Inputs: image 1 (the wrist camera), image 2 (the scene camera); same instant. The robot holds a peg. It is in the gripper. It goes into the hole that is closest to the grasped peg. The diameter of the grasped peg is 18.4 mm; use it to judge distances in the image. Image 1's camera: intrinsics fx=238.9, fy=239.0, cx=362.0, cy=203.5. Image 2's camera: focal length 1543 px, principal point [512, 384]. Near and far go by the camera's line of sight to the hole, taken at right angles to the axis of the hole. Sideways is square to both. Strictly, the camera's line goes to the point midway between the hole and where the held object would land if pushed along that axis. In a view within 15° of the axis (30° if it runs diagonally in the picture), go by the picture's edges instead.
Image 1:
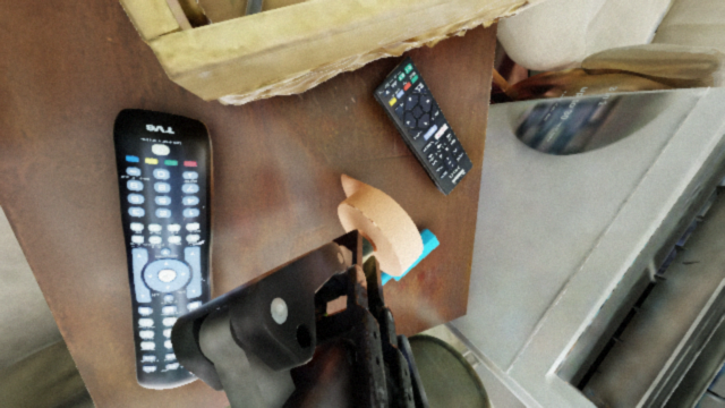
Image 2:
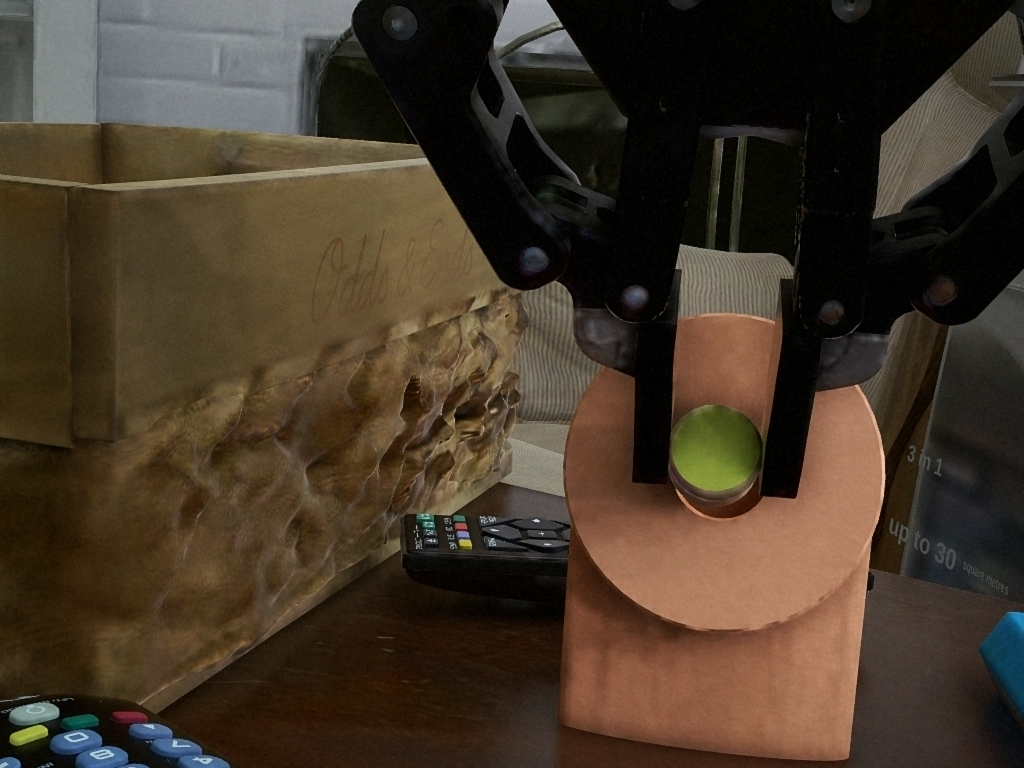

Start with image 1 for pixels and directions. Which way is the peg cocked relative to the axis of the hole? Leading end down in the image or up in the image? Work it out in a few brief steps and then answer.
Leading end at [363, 242]
10 mm back along its center line: [354, 252]
If it were straight, that would be at [353, 251]
The difference has a component of 1.6 px down in the image
At about 1.48 px/mm, that's 1.6 / 1.48 = 1.1 mm
Its tail end leans asin(1.1 / 10) = 6° that way, so its leading end points up in the image
So: Up
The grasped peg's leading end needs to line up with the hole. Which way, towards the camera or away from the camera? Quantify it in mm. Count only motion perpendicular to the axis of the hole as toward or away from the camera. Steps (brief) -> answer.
Leading end at [363, 242], hole at [367, 240]
Gap along the axis ≈ 3.3 mm
Pushed straight in, it lands at [367, 239]
Its miss has a component of 1.1 px towards the camera
Scale that way ≈ 0.43 px/mm
Offset = 1.1 / 0.43 = 2.6 mm
So: Away, 2.6 mm
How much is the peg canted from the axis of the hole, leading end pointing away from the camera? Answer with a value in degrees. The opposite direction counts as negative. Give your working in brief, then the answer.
If it were straight, the peg would be seen about 73° from end-on
It's seen about 69° from end-on
Its tail end leans 73 - 69 = 4° towards the camera, so its leading end points away from the camera
So: 4
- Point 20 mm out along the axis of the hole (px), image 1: [345, 259]
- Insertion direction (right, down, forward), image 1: [0.73, -0.57, 0.38]
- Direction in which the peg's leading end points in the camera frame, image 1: [0.64, -0.62, 0.45]
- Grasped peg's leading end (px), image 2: [712, 462]
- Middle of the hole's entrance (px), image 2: [721, 471]
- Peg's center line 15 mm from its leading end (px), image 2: [714, 454]
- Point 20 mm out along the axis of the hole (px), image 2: [718, 473]
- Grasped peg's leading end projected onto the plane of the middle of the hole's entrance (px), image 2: [713, 462]
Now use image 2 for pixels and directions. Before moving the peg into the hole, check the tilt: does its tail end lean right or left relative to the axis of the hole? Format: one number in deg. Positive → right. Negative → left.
4
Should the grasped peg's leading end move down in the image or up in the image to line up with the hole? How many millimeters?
Down, 2.0 mm
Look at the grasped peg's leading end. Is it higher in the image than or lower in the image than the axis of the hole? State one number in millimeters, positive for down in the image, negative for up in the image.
-2.0
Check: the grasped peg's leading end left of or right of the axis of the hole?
Left
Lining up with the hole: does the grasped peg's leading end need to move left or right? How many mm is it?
Right, 1.6 mm
